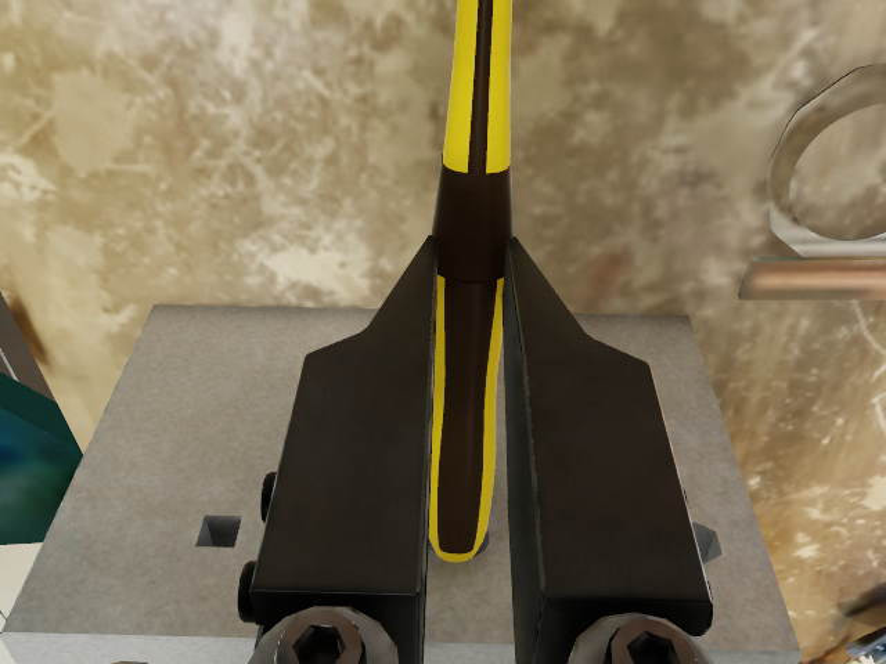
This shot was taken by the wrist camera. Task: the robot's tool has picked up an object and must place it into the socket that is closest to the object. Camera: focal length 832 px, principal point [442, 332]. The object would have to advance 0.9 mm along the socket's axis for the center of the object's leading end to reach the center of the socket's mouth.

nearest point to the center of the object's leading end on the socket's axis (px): [457, 533]
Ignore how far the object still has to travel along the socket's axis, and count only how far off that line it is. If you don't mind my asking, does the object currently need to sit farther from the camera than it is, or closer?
farther
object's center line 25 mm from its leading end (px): [460, 463]
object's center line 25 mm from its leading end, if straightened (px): [458, 465]
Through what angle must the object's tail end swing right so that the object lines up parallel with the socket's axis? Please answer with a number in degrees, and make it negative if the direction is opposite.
-0.6
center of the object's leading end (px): [455, 556]
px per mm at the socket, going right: 5.3
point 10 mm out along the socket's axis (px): [458, 502]
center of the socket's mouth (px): [456, 536]
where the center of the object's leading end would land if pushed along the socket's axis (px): [455, 559]
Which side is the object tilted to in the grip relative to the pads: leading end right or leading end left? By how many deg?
0.1 deg left
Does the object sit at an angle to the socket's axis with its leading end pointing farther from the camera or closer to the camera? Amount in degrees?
1.2 deg closer
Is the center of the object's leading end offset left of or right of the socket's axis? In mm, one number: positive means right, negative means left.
-0.2
